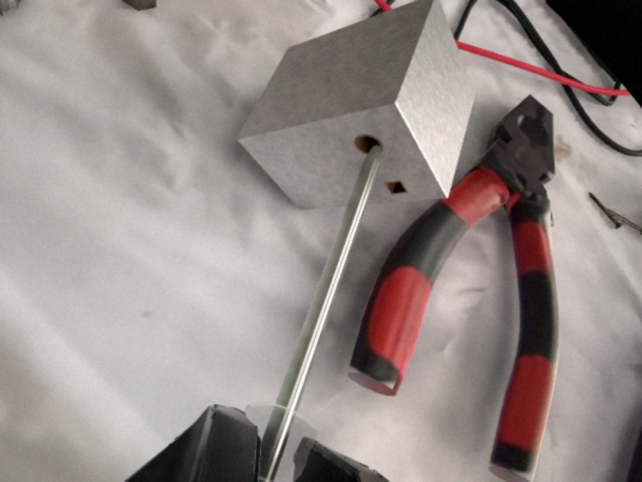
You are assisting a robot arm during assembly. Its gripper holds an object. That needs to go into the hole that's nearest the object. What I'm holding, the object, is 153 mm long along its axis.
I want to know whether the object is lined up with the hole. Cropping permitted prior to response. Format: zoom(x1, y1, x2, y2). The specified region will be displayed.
zoom(320, 110, 450, 240)
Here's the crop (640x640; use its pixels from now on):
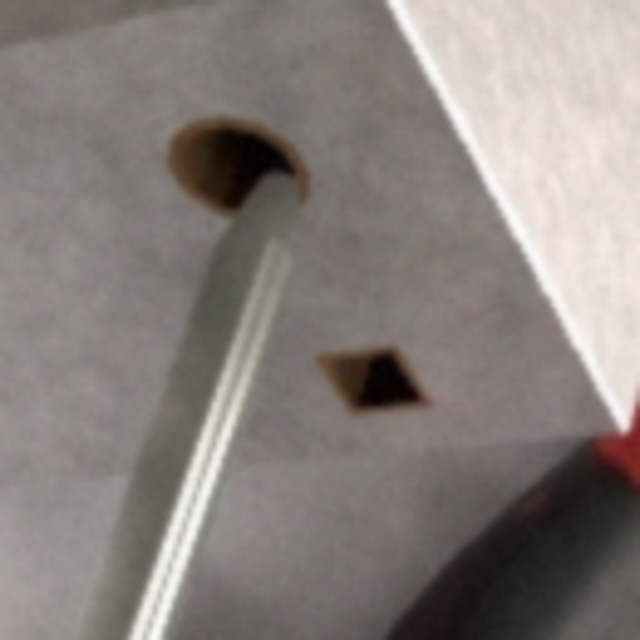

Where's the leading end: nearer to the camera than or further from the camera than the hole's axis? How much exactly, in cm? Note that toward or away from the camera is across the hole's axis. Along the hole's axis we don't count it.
nearer, 0.28 cm

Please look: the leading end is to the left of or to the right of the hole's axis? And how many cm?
right, 0.26 cm

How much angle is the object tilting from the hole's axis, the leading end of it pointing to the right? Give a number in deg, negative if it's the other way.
-1

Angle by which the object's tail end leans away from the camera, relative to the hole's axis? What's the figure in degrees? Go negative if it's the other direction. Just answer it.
0

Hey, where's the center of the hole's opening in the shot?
(238, 170)

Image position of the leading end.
(280, 186)

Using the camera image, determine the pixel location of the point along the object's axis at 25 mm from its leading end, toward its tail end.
(158, 535)

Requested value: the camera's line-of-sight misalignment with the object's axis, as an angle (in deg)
50°

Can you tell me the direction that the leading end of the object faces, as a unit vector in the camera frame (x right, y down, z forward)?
[0.31, -0.83, 0.46]

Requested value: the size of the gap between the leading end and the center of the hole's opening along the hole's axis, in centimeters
0.24 cm

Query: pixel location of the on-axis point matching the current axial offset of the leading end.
(227, 200)

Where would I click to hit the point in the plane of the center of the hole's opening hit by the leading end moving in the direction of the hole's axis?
(291, 156)
